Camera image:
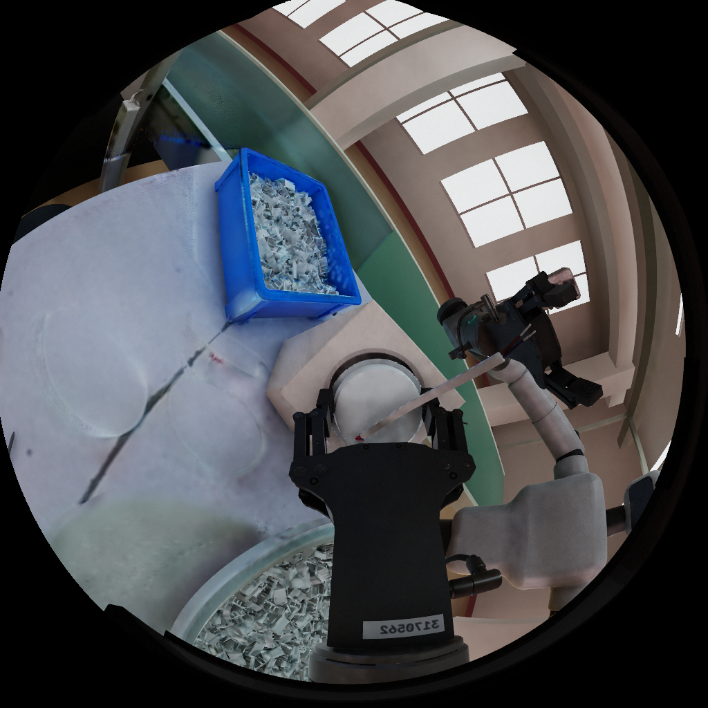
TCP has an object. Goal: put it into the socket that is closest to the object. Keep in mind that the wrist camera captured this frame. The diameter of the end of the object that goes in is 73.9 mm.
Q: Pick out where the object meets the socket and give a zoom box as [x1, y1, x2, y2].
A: [280, 280, 550, 550]
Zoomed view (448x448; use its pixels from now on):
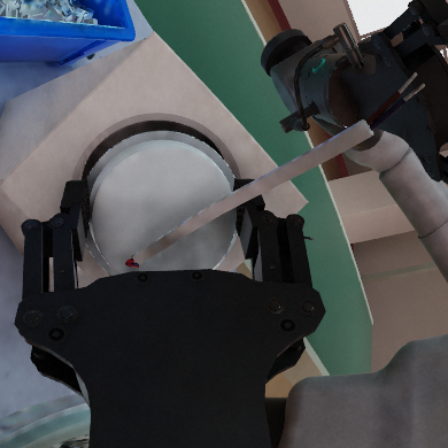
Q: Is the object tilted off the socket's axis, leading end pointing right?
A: no
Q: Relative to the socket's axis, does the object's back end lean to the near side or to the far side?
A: near side
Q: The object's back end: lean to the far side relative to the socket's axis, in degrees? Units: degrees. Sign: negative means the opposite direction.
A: -10
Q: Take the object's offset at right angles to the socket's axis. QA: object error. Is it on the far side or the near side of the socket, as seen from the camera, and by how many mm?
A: Far side, 3.2 mm
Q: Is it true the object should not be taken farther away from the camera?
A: Yes
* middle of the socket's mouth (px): (156,200)
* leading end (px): (161,212)
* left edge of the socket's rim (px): (77,208)
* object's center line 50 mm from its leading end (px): (173,233)
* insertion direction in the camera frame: [0.05, -0.11, 0.99]
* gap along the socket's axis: 8.7 mm
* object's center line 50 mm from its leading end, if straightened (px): (167,259)
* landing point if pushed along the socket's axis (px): (160,206)
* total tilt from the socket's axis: 11 degrees
